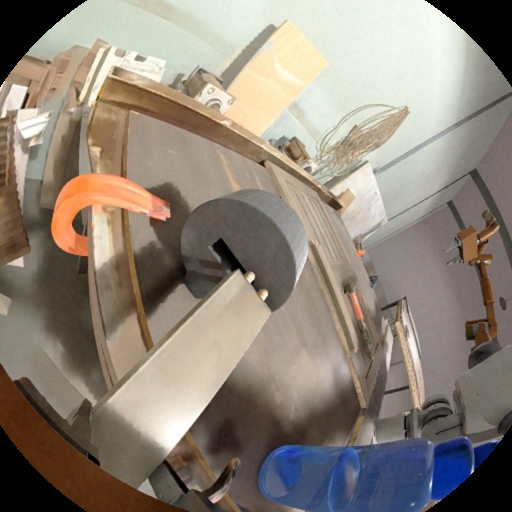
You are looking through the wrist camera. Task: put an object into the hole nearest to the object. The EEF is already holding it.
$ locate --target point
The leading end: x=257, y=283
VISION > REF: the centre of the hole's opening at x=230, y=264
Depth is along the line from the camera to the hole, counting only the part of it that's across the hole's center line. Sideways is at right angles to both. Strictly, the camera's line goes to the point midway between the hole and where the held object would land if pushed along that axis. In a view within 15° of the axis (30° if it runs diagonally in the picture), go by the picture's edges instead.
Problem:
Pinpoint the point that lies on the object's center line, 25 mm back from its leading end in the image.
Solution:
x=243, y=301
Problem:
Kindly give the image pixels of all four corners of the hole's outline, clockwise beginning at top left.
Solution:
x=207, y=247, x=221, y=237, x=254, y=282, x=240, y=290
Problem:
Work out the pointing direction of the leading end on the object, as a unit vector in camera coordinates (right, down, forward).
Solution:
[0.47, -0.48, 0.74]
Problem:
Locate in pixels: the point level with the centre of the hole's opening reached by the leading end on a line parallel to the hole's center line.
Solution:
x=258, y=282
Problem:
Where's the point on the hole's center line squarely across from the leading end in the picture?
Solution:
x=229, y=266
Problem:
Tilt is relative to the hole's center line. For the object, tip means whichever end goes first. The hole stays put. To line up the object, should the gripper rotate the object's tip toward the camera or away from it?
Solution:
Rotate the tip 7° away from the camera.
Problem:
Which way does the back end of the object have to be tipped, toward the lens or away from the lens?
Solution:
Toward the lens
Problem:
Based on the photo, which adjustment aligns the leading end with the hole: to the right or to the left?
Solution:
Left
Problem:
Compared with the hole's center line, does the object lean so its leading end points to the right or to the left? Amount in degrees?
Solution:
1° right
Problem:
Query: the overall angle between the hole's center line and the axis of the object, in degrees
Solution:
7
